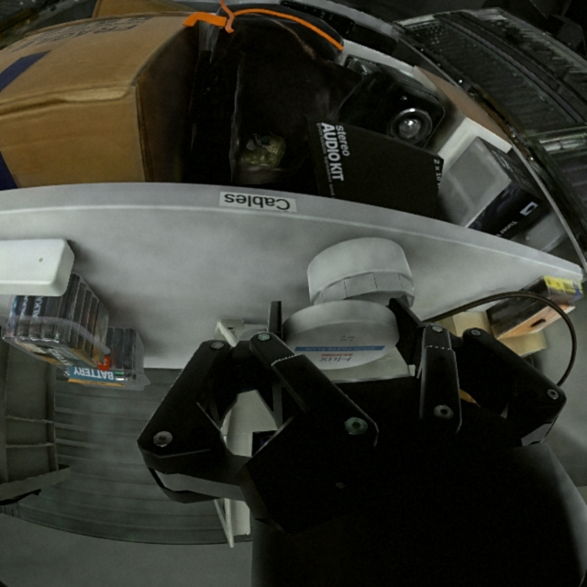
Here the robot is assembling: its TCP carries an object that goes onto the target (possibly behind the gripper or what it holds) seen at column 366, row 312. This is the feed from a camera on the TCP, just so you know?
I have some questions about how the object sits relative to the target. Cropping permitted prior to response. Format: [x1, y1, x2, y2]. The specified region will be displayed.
[180, 160, 490, 470]
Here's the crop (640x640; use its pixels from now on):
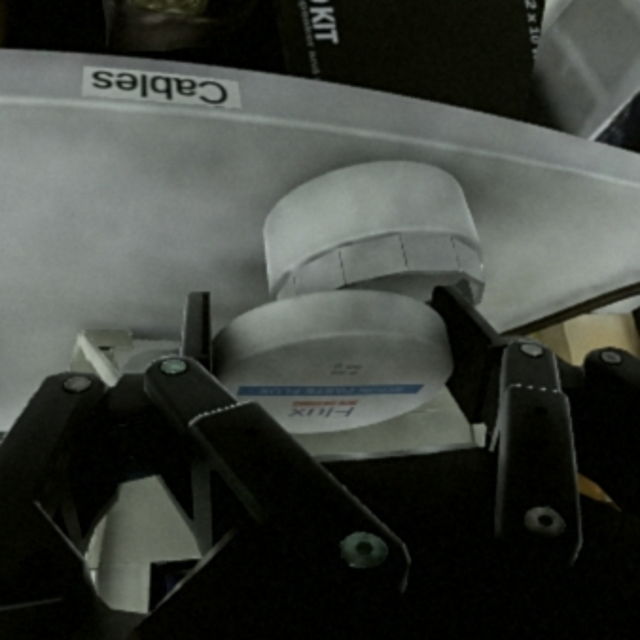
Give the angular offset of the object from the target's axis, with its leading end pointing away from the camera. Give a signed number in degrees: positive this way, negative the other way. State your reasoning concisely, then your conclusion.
Leading end at [326, 350]
10 mm back along its center line: [331, 385]
If it were straight, that would be at [332, 386]
The difference has a component of 1.4 px toward the camera
At about 0.89 px/mm, that's 1.4 / 0.89 = 1.6 mm
Its tail end leans asin(1.6 / 10) = 9° that way, so its leading end points away from the camera
Answer: 9
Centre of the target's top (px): [385, 315]
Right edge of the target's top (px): [485, 295]
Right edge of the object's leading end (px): [445, 330]
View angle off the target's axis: 71 deg
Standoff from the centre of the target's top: 7.8 mm
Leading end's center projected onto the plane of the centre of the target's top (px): [322, 323]
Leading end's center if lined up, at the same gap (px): [391, 342]
